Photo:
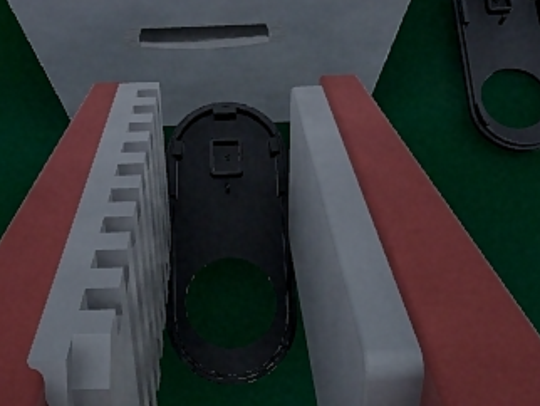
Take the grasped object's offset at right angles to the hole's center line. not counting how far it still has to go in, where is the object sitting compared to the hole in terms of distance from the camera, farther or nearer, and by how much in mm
farther, 3 mm
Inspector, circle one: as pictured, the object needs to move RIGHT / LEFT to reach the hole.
Left
